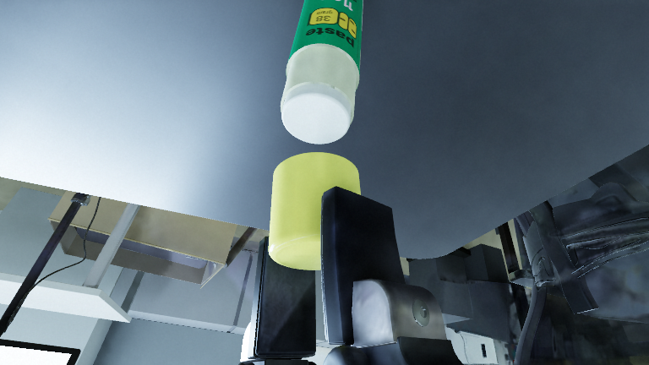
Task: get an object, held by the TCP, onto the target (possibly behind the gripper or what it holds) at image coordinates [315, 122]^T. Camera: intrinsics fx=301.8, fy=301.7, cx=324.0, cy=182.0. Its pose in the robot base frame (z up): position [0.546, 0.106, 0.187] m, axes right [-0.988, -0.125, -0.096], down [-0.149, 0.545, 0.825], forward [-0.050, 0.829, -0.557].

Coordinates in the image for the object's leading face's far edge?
[312, 199]
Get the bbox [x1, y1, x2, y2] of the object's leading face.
[273, 151, 358, 199]
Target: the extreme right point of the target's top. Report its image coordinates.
[350, 127]
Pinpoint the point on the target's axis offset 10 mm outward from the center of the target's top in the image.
[312, 143]
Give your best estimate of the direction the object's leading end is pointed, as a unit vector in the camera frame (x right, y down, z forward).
[-0.03, -0.84, 0.54]
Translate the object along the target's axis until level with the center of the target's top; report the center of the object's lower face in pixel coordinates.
[320, 145]
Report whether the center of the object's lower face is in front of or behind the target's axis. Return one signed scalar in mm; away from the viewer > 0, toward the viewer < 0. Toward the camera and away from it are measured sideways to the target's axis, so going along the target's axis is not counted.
12.3
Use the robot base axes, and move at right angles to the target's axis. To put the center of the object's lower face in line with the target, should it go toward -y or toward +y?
-y
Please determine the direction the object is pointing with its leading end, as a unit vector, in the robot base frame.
[0.13, -0.01, -0.99]
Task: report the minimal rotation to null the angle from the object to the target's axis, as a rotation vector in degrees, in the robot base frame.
[0, 7, 0]
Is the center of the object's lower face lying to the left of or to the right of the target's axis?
right
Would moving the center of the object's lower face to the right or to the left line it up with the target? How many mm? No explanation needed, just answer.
left, 3.2 mm
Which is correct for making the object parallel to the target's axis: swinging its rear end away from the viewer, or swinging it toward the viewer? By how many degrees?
0°
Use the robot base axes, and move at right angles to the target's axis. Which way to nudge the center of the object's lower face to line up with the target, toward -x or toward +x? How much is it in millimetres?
+x, 3.3 mm
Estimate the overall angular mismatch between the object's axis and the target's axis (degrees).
7°
